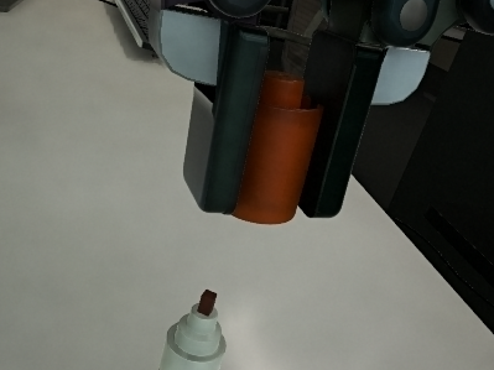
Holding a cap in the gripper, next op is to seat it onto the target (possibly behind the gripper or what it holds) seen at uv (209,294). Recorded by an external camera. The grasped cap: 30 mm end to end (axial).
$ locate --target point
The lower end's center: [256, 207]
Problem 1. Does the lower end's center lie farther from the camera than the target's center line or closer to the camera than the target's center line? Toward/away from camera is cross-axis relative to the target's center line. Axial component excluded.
Closer
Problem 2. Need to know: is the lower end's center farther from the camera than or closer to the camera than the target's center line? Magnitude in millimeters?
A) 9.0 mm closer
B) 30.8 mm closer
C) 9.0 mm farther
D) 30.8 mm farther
A
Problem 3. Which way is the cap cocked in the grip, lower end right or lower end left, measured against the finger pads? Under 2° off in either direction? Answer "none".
none
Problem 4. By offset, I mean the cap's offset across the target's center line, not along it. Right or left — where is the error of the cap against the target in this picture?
Right
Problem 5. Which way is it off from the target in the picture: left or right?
Right
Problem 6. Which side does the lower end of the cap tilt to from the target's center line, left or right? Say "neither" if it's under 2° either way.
Right
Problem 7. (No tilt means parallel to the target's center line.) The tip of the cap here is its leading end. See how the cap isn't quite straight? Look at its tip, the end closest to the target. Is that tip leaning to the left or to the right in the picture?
Right
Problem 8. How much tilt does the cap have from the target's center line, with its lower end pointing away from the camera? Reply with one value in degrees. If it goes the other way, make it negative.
-2
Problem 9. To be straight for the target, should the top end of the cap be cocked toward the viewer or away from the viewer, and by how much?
Toward the viewer, 2°
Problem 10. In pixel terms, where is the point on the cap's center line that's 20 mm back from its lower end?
[273, 123]
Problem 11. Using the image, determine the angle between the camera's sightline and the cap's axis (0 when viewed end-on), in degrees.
66
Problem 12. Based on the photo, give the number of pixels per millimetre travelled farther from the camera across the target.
2.2
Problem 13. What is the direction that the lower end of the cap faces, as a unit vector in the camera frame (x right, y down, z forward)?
[-0.17, 0.89, 0.43]
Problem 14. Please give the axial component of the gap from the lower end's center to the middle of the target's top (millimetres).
34.0
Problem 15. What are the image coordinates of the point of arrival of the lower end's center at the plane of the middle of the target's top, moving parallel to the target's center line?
[222, 319]
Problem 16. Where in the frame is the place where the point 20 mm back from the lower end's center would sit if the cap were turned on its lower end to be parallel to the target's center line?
[280, 126]
